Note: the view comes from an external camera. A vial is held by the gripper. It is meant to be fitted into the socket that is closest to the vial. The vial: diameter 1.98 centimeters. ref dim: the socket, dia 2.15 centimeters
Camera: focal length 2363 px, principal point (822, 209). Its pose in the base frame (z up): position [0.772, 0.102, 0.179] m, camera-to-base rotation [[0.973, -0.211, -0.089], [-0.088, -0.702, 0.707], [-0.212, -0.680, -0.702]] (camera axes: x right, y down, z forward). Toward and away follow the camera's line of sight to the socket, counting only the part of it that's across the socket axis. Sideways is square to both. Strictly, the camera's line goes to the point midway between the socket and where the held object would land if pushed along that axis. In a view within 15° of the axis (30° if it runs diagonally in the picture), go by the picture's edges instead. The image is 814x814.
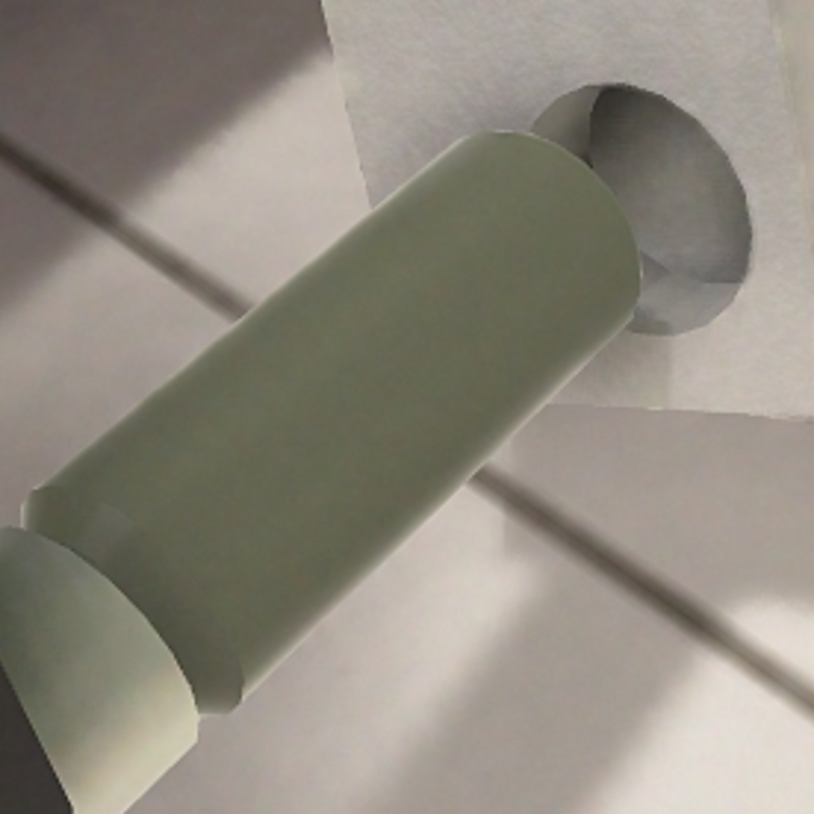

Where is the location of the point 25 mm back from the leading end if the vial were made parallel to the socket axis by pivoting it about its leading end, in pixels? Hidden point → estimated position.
(363, 351)

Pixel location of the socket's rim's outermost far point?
(546, 269)

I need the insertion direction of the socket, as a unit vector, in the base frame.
[0.43, 0.79, -0.43]

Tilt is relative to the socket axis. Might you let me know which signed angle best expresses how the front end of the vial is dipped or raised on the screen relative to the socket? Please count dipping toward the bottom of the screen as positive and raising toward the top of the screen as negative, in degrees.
-6°

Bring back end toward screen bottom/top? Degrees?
Toward screen top, 6°

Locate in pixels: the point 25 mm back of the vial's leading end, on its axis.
(345, 410)

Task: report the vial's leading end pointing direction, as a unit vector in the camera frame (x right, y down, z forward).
[0.53, -0.54, 0.66]

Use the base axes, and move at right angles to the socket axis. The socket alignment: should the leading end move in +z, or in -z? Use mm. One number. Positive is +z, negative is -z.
0.6

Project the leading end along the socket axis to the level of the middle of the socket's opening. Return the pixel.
(575, 208)

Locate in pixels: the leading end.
(552, 224)

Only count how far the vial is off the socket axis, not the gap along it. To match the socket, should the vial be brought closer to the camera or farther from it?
Closer

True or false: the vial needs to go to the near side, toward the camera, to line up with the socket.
True

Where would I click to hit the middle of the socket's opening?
(632, 211)

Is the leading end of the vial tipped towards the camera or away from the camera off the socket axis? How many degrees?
14° towards

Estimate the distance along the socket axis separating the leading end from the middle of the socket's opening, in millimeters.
3.5

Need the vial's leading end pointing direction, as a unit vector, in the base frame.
[0.57, 0.80, -0.21]
